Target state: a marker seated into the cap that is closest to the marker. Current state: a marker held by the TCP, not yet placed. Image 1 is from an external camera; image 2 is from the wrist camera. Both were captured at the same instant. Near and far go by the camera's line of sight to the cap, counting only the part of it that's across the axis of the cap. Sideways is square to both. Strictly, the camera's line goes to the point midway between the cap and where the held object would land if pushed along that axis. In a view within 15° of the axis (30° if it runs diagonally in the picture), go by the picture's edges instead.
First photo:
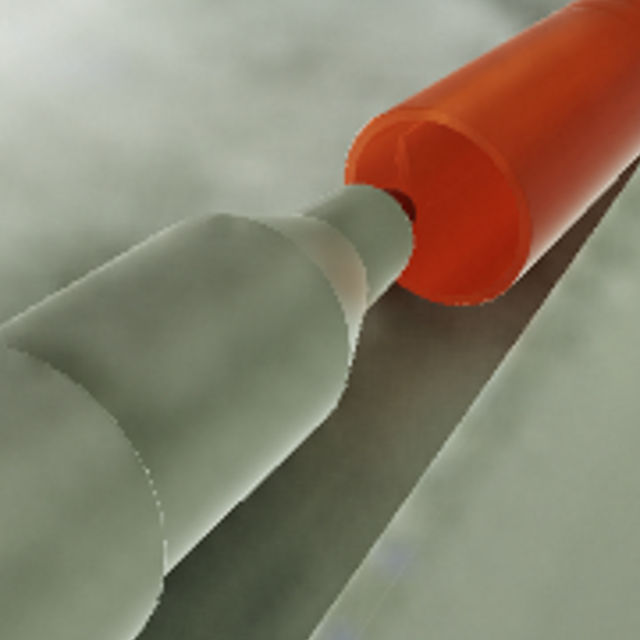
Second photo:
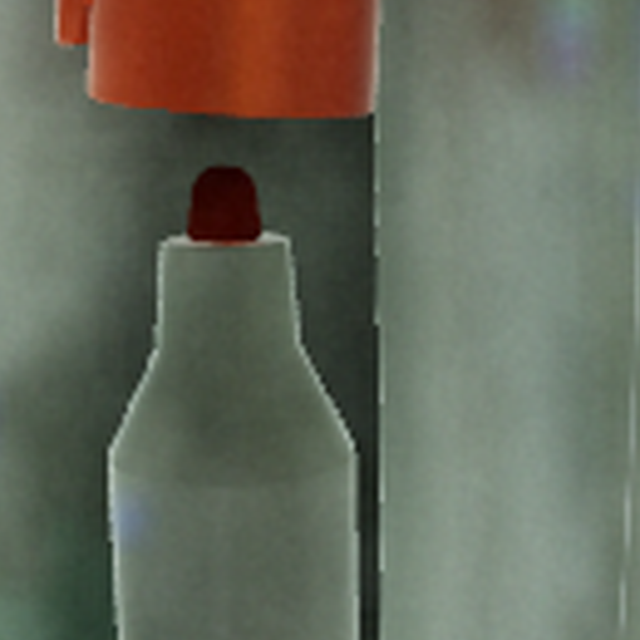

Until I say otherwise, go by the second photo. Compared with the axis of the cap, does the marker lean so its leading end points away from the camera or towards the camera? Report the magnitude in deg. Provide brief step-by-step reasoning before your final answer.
Leading end at (223, 165)
20 mm back along its center line: (233, 519)
If it were straight, that would be at (205, 511)
The difference has a component of 7.7 px towards the camera
At about 6.34 px/mm, that's 7.7 / 6.34 = 1.2 mm
Its tail end leans asin(1.2 / 20) = 3° that way, so its leading end points away from the camera
Final answer: away, 3°
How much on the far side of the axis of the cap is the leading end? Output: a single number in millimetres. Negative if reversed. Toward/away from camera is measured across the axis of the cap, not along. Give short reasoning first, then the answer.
The second photo: leading end at (223, 165), cap at (230, 101)
The first photo: leading end at (401, 205), cap at (434, 208)
Let g be the gap along the axis, d the offset away from the second photo's camera, and s the offset to the right in the second photo
s ≈ -0.2 mm
In the second photo it looks 3.5 mm out along the axis: 1.0 g - 0.09 d = 3.5
In the first photo it looks -1.6 mm across the axis (down is positive): 0.73 d + 0.68 s = -1.6
Solving: g = 3.3 mm, d = -2.0 mm
Final answer: -2.0
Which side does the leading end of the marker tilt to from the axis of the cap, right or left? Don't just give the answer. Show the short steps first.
Leading end at (223, 165)
20 mm back along its center line: (233, 519)
If it were straight, that would be at (205, 511)
The difference has a component of 28.2 px right
At about 17.55 px/mm, that's 28.2 / 17.55 = 1.6 mm
Its tail end leans asin(1.6 / 20) = 5° that way, so its leading end points left
Final answer: left
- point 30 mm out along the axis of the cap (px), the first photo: (52, 507)
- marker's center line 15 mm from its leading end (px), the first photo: (251, 319)
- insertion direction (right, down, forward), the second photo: [0.06, -0.98, -0.16]
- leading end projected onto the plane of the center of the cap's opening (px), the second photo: (226, 104)
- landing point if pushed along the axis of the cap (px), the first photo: (430, 183)
